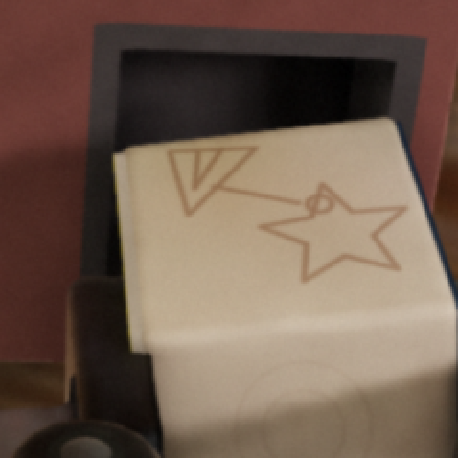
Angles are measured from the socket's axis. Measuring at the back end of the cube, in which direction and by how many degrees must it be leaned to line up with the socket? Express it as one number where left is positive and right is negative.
-4°
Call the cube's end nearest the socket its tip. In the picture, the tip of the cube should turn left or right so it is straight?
left
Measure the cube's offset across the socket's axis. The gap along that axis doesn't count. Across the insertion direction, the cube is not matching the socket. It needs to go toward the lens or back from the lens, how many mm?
Toward the lens, 2 mm.
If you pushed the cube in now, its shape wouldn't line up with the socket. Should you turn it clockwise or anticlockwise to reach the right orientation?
Turn it clockwise.
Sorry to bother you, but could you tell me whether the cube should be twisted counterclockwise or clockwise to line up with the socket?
Clockwise
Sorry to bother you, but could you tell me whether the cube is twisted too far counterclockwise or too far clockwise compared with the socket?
Counterclockwise
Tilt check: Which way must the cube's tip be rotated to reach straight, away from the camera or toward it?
The tip must be rotated 10° away from the camera.
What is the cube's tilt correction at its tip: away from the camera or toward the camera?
The tip needs 10° away from the camera.
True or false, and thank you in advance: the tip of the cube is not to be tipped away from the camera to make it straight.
False
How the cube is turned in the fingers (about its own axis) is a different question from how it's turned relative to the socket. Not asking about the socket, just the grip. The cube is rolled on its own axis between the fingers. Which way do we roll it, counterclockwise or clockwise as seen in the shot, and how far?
Clockwise, 11°
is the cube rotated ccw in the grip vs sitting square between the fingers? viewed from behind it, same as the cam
yes
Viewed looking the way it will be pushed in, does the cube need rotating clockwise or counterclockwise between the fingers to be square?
clockwise
